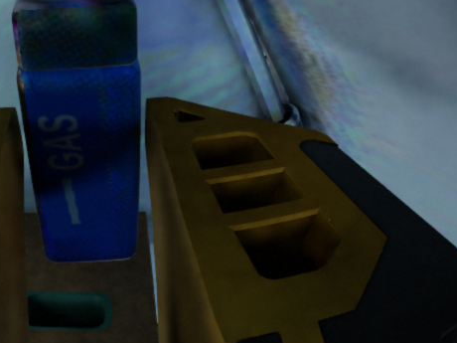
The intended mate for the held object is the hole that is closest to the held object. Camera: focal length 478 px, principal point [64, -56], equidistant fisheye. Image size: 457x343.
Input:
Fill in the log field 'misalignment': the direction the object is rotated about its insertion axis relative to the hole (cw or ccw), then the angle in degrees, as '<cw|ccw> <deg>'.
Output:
ccw 2
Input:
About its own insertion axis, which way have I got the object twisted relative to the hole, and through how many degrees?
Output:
Counterclockwise, through 2 degrees.
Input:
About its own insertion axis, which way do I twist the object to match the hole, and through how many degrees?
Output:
Clockwise, through 2 degrees.
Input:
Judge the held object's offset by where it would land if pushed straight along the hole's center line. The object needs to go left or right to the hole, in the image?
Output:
Left
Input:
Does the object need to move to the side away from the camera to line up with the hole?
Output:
No
